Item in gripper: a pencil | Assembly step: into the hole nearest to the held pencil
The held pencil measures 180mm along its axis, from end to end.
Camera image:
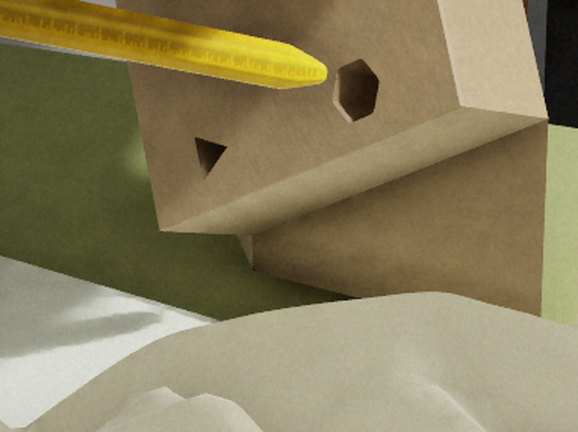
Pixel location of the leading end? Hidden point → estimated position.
(323, 74)

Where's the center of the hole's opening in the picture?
(355, 90)

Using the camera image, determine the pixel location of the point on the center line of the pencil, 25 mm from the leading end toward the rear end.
(201, 50)

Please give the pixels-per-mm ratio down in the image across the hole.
5.7

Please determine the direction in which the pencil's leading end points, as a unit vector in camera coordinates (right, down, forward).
[0.76, 0.06, 0.65]

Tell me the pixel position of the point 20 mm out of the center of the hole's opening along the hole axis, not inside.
(279, 79)

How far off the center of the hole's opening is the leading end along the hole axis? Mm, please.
6.9 mm

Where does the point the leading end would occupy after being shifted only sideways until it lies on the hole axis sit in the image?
(330, 87)

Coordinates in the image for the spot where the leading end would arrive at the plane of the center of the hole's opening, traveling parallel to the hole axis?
(349, 78)

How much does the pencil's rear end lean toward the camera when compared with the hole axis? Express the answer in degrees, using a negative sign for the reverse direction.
-14

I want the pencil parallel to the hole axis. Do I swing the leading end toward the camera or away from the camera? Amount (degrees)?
14 degrees away

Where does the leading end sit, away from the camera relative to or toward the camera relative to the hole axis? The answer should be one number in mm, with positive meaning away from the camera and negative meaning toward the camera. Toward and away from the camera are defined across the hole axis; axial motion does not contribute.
1.9

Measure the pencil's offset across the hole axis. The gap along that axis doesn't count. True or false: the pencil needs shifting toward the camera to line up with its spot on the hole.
True

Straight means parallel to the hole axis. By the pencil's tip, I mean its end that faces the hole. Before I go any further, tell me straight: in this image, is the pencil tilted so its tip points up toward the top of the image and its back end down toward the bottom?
No

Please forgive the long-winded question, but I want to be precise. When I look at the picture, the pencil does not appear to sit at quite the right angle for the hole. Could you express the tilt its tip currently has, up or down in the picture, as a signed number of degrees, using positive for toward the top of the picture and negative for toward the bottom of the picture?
-2°

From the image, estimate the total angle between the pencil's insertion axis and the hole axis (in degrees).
14
